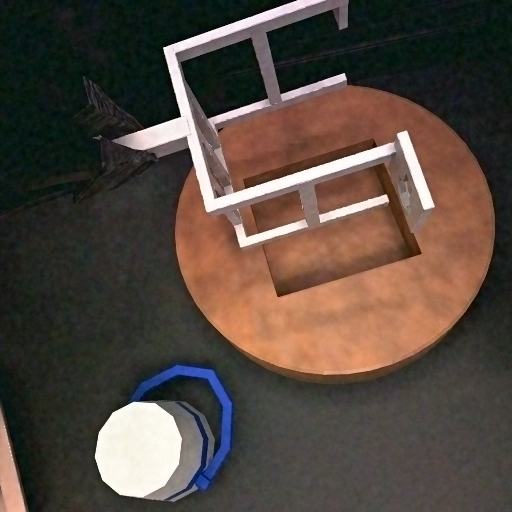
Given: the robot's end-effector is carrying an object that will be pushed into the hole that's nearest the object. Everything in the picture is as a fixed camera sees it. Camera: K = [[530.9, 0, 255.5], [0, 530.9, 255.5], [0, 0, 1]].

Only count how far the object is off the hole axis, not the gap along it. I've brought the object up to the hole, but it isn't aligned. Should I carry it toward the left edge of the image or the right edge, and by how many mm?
The right edge, 13.7 mm
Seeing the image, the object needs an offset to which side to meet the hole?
The right
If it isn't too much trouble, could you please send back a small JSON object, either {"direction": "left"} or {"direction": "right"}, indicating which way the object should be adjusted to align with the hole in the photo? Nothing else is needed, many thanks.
{"direction": "right"}
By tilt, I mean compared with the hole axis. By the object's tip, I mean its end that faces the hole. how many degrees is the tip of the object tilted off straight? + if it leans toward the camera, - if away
-10°
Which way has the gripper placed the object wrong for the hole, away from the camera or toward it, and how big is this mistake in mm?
Away from the camera, 13.4 mm.
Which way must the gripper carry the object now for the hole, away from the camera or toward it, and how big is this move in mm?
Toward the camera, 13.4 mm.
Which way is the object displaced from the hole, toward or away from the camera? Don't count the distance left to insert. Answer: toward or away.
away
